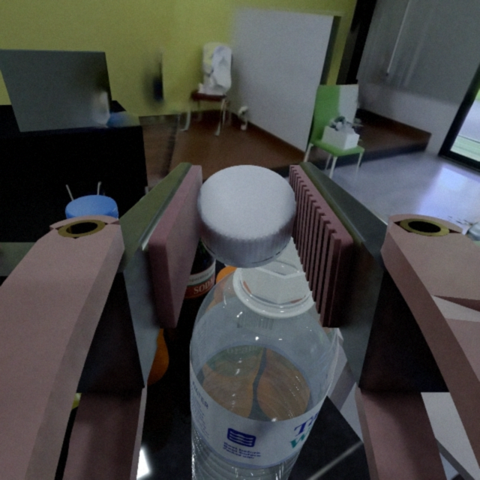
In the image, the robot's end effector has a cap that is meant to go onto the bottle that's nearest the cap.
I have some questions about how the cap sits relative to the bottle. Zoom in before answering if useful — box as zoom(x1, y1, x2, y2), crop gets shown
zoom(90, 100, 350, 360)
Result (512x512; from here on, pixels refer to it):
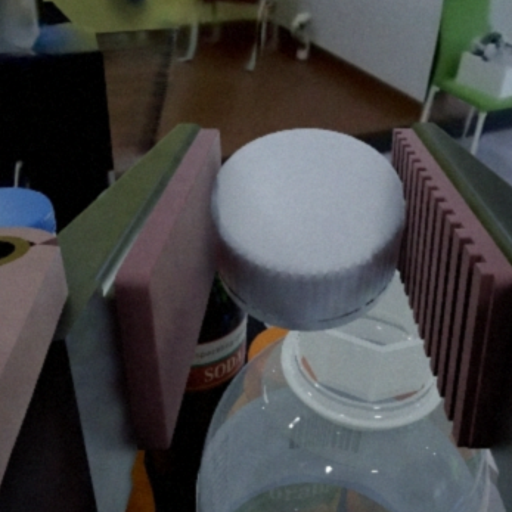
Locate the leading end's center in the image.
[306, 253]
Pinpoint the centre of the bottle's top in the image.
[375, 303]
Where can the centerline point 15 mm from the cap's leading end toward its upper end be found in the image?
[307, 193]
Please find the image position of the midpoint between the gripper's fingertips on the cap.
[305, 186]
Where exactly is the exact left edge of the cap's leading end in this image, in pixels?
[218, 241]
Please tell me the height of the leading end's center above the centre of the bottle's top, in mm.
8.1 mm
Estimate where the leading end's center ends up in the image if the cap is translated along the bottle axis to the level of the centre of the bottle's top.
[302, 291]
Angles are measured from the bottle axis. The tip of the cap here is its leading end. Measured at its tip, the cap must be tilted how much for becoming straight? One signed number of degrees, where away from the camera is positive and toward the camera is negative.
-19.7°
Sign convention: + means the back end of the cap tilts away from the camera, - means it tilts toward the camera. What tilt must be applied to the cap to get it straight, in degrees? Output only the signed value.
+19.7
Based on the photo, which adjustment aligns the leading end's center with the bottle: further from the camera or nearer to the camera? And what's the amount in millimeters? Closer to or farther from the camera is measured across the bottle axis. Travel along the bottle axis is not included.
0.0 mm
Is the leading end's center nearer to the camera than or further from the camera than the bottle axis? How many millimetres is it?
0.0 mm
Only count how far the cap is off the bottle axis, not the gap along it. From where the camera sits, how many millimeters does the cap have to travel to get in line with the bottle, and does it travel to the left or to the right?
13.0 mm, to the right
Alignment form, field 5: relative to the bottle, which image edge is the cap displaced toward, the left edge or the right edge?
Left edge
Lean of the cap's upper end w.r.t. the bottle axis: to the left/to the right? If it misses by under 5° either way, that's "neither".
neither
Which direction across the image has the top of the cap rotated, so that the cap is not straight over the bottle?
Left
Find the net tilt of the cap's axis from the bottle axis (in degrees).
19.8°
